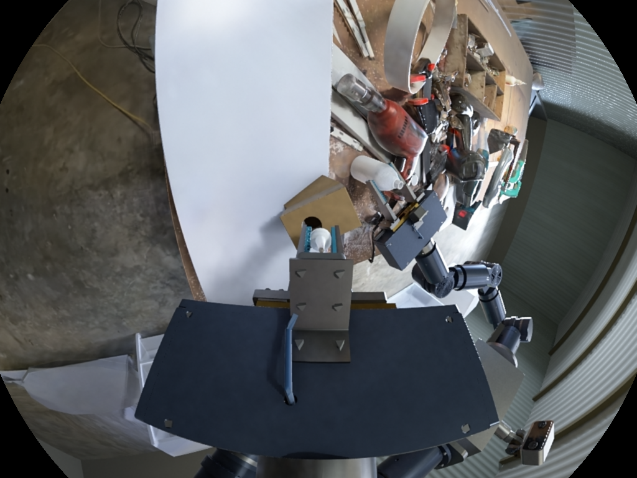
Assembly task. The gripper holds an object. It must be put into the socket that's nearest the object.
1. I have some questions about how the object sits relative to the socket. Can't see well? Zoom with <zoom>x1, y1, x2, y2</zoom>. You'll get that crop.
<zoom>270, 190, 370, 290</zoom>
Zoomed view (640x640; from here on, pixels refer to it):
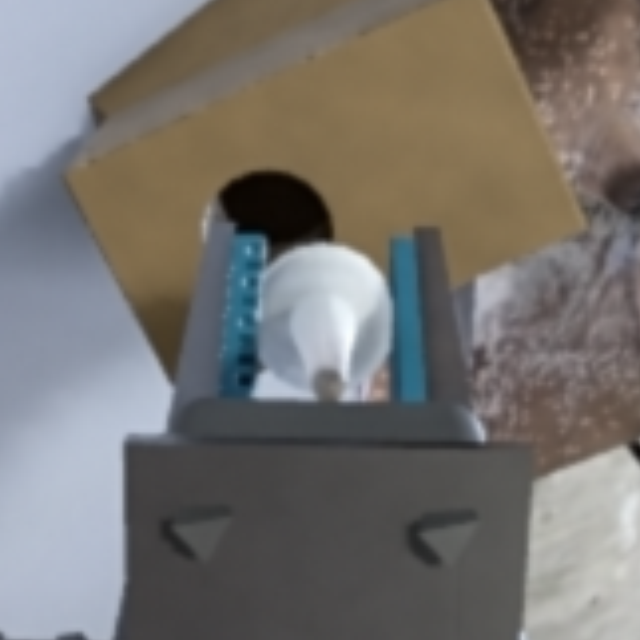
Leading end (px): (321, 313)
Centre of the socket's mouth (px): (268, 233)
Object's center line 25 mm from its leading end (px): (323, 333)
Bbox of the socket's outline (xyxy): [203, 169, 333, 295]
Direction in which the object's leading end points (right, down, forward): [0.00, -0.10, 1.00]
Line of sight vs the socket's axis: 14 degrees
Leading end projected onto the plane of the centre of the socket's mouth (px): (323, 252)

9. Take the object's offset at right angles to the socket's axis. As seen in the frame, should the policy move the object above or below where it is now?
Above

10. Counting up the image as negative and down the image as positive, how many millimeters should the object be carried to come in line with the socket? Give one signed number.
-3.1 mm

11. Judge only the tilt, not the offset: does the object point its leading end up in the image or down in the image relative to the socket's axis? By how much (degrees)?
12 degrees down

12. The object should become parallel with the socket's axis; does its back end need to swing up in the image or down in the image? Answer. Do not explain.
Down

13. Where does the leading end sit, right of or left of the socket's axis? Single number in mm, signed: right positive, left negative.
8.7

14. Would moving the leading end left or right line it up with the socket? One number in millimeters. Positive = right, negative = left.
-8.7
